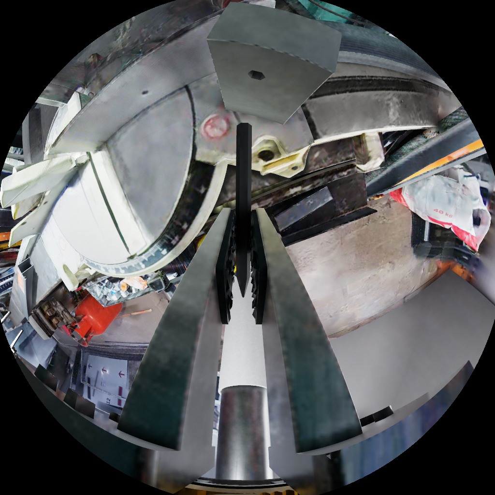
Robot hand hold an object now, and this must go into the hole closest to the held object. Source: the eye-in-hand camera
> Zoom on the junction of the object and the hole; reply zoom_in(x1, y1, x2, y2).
zoom_in(170, 40, 320, 190)
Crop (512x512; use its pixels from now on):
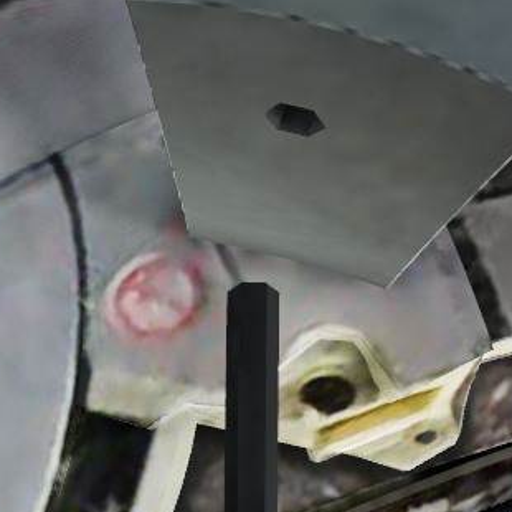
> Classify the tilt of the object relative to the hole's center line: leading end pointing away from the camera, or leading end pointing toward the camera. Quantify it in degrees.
away, 9°
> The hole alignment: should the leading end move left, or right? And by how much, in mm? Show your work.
Leading end at [253, 290], hole at [294, 120]
Gap along the axis ≈ 31.4 mm
Pushed straight in, it lands at [307, 129]
Its miss has a component of 15.0 px right
Scale that way ≈ 6.41 px/mm
Offset = 15.0 / 6.41 = 2.3 mm
Answer: left, 2.3 mm
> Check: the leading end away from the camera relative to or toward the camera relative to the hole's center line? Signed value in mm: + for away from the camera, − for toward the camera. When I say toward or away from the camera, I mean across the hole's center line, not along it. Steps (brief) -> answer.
Leading end at [253, 290], hole at [294, 120]
Gap along the axis ≈ 31.4 mm
Pushed straight in, it lands at [307, 129]
Its miss has a component of 5.7 px away from the camera
Scale that way ≈ 2.92 px/mm
Offset = 5.7 / 2.92 = 2.0 mm
Answer: +2.0
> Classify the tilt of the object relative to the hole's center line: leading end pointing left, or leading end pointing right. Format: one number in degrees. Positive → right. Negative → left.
-14
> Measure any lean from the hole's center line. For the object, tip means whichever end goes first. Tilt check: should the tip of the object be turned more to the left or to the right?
right
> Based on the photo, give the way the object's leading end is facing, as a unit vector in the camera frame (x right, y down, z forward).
[0.01, -0.96, -0.27]
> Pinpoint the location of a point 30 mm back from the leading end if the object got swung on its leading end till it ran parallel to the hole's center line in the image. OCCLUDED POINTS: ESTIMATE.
[201, 472]
